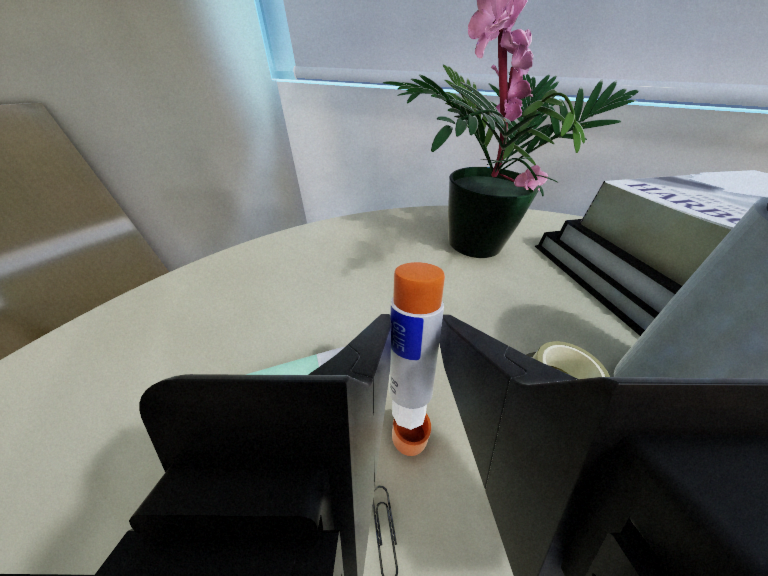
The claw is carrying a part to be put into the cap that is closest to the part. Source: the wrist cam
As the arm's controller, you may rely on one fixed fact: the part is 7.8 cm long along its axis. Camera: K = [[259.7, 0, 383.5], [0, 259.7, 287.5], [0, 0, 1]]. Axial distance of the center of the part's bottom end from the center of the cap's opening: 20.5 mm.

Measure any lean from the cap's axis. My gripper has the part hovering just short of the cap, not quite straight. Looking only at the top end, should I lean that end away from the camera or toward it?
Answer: Toward the camera.
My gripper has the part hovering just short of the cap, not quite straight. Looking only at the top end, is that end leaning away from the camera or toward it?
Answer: Away from the camera.
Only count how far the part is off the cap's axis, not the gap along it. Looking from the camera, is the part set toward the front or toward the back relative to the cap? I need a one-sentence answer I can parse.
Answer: It is set toward the front.
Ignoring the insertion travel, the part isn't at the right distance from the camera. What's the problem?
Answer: It's too close to the camera.
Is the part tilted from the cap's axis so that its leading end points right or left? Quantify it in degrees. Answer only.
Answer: Right, 5.0 degrees
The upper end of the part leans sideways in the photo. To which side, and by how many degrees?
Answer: Left, 5.0°
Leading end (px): [408, 413]
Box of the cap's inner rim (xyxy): [395, 407, 428, 442]
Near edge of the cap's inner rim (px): [408, 441]
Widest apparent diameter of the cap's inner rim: 36 px
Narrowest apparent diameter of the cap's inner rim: 32 px
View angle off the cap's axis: 21.6 degrees
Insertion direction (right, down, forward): [-0.02, 0.75, 0.67]
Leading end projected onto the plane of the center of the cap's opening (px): [405, 429]
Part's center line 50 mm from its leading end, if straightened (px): [420, 356]
